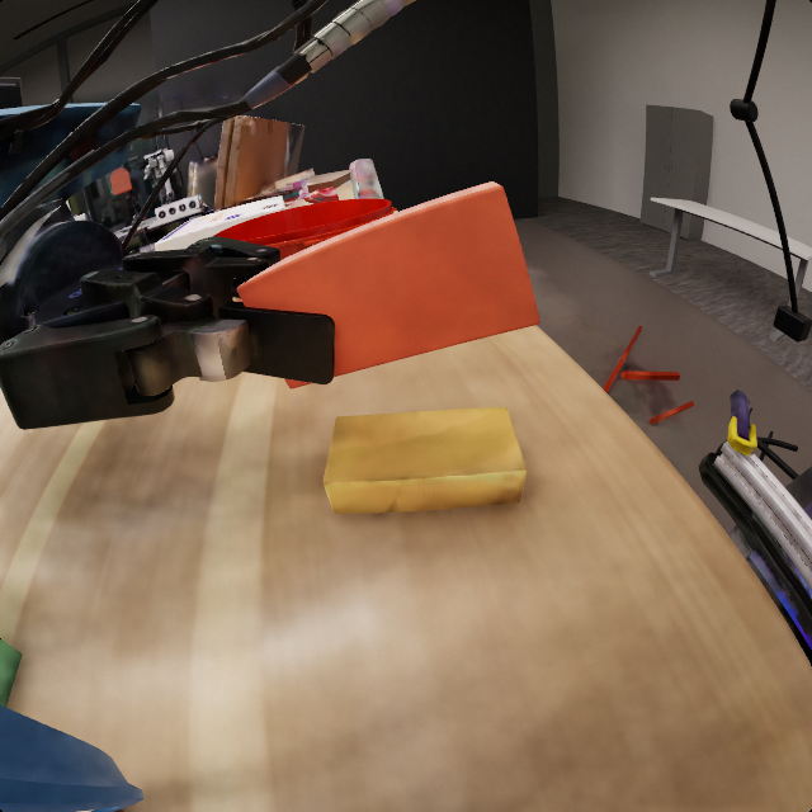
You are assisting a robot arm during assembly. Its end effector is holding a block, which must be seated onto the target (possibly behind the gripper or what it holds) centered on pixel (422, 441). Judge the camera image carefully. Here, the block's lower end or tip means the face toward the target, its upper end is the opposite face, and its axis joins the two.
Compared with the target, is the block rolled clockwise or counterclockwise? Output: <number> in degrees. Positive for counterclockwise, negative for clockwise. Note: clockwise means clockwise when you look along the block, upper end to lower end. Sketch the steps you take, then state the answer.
Across its lower end, its midline runs from (310, 364) to (532, 302)
Matched to the target, that would run from (305, 372) to (529, 297)
So it's rolled about 8° clockwise
Answer: -8

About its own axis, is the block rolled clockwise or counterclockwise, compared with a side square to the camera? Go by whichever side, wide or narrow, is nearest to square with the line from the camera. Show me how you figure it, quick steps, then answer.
Across its lower end, its midline runs from (310, 364) to (532, 302)
Square to the camera, that would run from (302, 379) to (523, 292)
So it's rolled about 17° clockwise
Answer: Clockwise

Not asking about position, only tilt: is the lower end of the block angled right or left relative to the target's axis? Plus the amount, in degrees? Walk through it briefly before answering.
Lower end at (412, 334)
30 mm back along its center line: (375, 245)
If it were straight, that would be at (403, 241)
The difference has a component of 28.3 px left
At about 3.51 px/mm, that's 28.3 / 3.51 = 8.1 mm
Its upper end leans asin(8.1 / 30) = 16° that way, so its lower end points right
Answer: Right, 16 deg

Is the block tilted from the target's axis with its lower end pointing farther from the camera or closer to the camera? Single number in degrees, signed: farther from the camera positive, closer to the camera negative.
-7

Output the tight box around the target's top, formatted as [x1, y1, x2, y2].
[320, 404, 528, 483]

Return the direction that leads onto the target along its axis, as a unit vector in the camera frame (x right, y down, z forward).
[0.09, 0.79, 0.60]

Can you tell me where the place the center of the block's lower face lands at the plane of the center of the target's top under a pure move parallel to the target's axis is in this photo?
(421, 441)

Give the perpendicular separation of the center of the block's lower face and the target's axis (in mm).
0.5 mm
